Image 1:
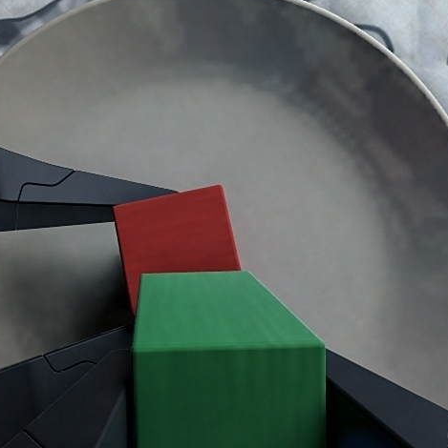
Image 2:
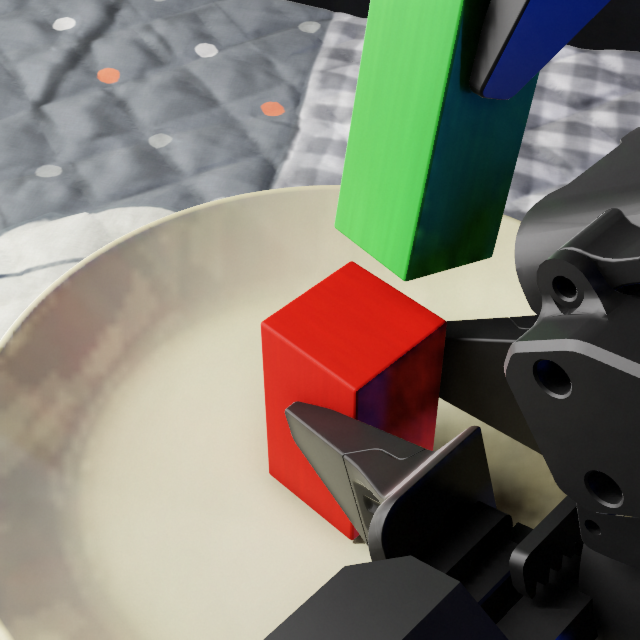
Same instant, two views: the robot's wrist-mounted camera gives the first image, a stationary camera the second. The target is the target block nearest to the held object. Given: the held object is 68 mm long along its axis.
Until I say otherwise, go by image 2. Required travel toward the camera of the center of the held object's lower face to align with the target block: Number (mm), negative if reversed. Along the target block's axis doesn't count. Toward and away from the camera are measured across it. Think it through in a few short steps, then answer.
Bottom at [412, 243], target block at [353, 320]
Gap along the axis ≈ 10.7 mm
Pushed straight on, it lands at [409, 275]
Its miss has a component of 48.3 px away from the camera
Scale that way ≈ 2.83 px/mm
Offset = 48.3 / 2.83 = 17.1 mm
So: 17.1
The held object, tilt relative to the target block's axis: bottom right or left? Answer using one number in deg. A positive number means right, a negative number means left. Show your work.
Bottom at [412, 243]
50 mm back along its center line: [454, 42]
If it were straight, that would be at [428, 61]
The difference has a component of 25.6 px right
At about 4.72 px/mm, that's 25.6 / 4.72 = 5.4 mm
Its upper end leans asin(5.4 / 50) = 6° that way, so its bottom points left
So: -6
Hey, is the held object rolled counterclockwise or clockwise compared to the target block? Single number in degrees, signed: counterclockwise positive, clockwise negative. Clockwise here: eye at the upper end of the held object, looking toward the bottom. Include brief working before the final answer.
Across its bottom, its midline runs from [376, 217] to [450, 270]
Matched to the target block, that would run from [369, 219] to [457, 268]
So it's rolled about 10° clockwise
So: -10
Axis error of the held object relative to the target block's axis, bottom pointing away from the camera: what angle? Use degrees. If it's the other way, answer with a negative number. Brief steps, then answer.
Bottom at [412, 243]
50 mm back along its center line: [454, 42]
If it were straight, that would be at [428, 61]
The difference has a component of 25.2 px away from the camera
At about 2.47 px/mm, that's 25.2 / 2.47 = 10.2 mm
Its upper end leans asin(10.2 / 50) = 12° that way, so its bottom points toward the camera
So: -12
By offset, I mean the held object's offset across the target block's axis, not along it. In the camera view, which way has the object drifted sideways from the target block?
To the right
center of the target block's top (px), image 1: [177, 250]
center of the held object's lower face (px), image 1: [196, 326]
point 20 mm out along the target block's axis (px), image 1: [173, 242]
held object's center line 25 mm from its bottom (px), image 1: [204, 355]
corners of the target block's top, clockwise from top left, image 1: [110, 205], [222, 182], [247, 296], [131, 319]
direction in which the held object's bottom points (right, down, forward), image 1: [-0.01, -0.07, 1.00]
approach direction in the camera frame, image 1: [0.08, 0.15, 0.99]
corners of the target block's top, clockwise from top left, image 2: [257, 320], [351, 257], [449, 320], [356, 392]
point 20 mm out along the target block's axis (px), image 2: [356, 257]
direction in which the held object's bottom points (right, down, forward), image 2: [-0.13, 0.83, 0.54]
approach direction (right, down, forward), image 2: [-0.01, 0.71, 0.70]
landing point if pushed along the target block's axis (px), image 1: [197, 325]
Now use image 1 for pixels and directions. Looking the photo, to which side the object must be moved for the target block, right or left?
Left
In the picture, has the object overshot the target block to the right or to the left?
It has overshot to the right.
